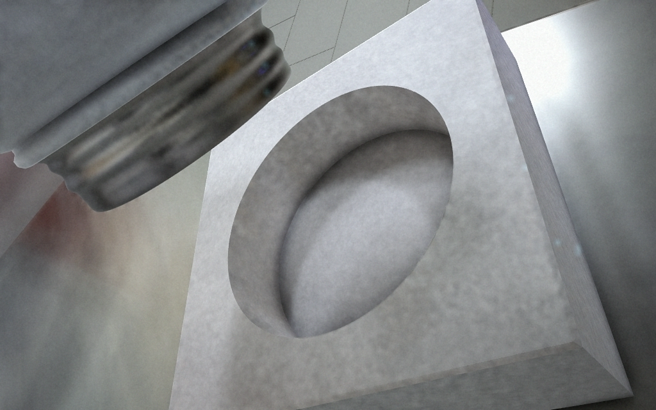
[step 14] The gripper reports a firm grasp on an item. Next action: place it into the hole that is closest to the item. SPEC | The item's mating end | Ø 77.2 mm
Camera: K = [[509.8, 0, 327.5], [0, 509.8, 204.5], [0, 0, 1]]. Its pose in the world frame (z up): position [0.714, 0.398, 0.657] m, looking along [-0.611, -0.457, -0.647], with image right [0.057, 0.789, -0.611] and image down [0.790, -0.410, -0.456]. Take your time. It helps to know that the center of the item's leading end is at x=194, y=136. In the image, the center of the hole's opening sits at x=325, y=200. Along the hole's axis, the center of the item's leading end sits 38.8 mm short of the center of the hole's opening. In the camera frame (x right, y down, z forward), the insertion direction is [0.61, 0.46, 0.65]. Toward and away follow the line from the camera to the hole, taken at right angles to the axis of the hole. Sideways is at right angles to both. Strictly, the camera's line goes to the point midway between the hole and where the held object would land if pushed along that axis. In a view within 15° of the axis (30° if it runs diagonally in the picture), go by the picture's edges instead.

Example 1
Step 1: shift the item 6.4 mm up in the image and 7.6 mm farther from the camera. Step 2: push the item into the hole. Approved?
No. That move goes the wrong way. Tilt the item's tail end 18 degrees down in the image and 16 degrees closer to the camera, pivoting on its leading end. Shift the item 6.4 mm up in the image and 7.6 mm closer to the camera. Then push it straight in.
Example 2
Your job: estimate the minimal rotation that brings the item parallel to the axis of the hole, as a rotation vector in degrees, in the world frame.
[4, 23, 0]
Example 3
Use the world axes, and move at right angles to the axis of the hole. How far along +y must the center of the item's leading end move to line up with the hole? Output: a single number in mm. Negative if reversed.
9.7
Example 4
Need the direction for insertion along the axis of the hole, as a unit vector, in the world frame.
[0.00, 0.00, -1.00]
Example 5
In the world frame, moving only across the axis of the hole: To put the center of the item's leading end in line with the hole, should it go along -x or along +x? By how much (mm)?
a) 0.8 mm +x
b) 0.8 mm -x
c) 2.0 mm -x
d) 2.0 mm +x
d
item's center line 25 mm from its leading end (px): x=124, y=45
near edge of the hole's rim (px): x=417, y=263
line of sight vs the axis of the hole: 50 degrees
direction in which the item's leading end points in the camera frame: [0.52, 0.76, 0.38]
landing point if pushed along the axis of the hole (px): x=298, y=208
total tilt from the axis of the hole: 24 degrees
